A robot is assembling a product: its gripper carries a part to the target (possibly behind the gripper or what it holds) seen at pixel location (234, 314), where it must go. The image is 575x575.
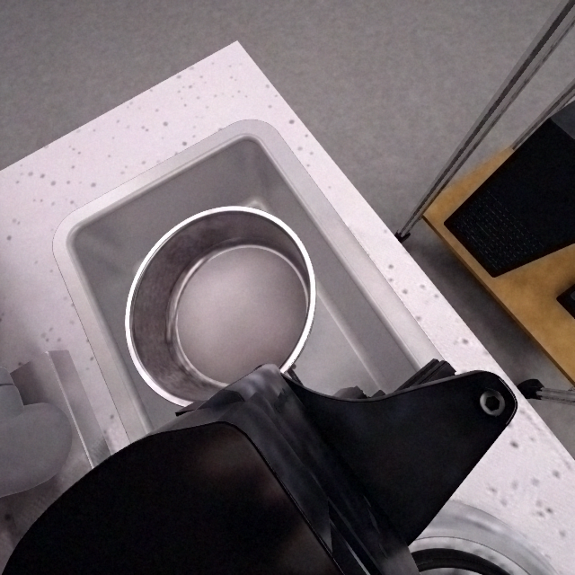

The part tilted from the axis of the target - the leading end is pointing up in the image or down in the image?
Down
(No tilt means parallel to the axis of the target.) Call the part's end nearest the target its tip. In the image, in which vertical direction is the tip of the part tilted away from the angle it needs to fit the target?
Down
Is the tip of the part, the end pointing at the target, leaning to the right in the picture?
Yes
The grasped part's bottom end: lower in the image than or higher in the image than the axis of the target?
Lower
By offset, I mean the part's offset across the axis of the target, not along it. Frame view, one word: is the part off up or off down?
down
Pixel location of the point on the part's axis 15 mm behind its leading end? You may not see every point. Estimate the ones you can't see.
[226, 304]
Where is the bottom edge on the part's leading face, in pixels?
[233, 391]
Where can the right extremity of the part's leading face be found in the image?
[313, 306]
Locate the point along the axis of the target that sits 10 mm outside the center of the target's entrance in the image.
[230, 311]
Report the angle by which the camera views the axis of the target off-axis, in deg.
16
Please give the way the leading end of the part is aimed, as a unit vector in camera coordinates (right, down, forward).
[0.26, 0.29, 0.92]
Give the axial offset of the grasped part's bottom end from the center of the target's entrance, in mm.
25
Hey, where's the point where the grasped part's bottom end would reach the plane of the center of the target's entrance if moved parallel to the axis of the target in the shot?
[247, 317]
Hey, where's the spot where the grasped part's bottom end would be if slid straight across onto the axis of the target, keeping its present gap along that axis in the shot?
[223, 307]
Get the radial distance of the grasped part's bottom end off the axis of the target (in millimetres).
9
